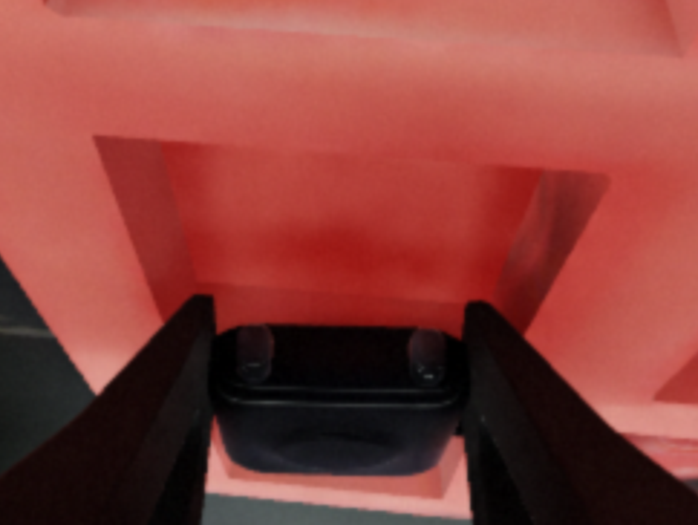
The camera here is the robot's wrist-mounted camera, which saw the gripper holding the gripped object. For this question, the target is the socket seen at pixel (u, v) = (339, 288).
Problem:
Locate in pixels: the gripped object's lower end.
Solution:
(336, 377)
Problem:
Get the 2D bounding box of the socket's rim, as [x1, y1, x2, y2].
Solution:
[87, 129, 617, 388]
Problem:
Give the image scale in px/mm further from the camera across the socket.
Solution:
3.5
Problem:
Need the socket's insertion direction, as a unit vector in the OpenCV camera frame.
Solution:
[0.09, -0.77, 0.63]
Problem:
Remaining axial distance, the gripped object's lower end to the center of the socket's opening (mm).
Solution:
1.4 mm
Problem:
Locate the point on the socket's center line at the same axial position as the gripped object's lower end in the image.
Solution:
(338, 300)
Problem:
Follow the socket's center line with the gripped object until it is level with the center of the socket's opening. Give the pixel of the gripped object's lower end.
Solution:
(337, 368)
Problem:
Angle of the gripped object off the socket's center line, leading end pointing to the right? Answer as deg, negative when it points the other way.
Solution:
-4
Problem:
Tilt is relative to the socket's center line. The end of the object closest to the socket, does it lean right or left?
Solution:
It leans left.
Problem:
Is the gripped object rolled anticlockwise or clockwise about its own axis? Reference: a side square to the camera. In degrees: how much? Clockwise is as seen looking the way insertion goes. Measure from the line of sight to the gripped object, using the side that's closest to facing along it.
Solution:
1 degree clockwise
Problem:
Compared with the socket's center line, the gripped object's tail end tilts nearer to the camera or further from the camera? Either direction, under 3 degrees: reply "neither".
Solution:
neither
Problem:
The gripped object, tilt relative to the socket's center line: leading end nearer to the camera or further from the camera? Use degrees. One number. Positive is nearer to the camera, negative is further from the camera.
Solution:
-1
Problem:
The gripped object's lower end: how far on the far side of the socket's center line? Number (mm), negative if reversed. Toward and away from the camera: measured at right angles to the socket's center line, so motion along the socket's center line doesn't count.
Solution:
27.9
